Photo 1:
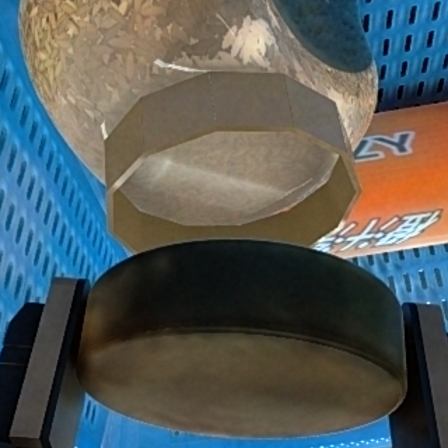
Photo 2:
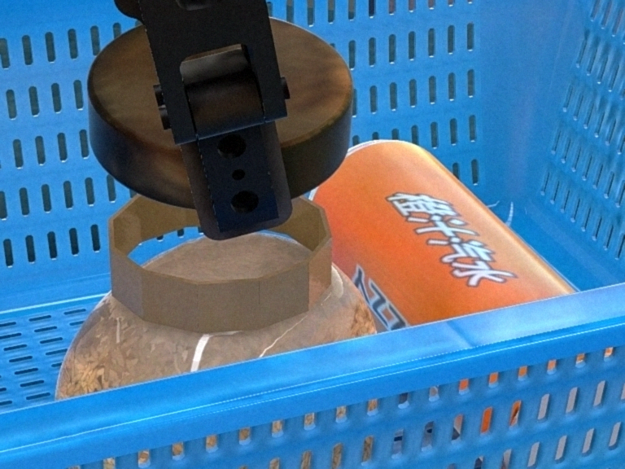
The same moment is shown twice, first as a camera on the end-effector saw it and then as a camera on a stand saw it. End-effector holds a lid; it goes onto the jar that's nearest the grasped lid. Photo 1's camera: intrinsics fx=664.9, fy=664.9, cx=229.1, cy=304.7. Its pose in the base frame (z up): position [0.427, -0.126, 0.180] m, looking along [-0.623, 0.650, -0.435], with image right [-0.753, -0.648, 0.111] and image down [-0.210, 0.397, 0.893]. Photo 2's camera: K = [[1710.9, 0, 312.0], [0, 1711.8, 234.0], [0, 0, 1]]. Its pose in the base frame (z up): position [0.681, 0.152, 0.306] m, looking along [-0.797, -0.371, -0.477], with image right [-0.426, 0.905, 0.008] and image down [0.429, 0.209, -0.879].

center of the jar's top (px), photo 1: (232, 211)
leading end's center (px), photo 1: (243, 318)
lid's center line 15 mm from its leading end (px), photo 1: (240, 385)
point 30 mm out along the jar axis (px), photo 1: (248, 330)
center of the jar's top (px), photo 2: (218, 228)
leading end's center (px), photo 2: (220, 135)
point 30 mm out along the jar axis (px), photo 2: (216, 122)
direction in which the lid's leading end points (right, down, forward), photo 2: [-0.04, 0.79, 0.61]
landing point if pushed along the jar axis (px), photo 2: (222, 228)
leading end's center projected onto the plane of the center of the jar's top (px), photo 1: (229, 213)
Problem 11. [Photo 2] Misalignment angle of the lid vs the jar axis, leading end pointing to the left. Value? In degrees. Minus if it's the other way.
1.6
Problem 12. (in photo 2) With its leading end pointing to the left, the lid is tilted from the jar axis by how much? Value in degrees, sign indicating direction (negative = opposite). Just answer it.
1.6
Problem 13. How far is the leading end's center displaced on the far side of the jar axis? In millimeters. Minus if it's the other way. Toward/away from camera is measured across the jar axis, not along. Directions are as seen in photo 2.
-0.5
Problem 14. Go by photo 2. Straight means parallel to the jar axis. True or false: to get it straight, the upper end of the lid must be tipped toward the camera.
False
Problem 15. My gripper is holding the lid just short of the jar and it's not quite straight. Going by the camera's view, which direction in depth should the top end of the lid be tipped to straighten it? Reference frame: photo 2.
Away from the camera
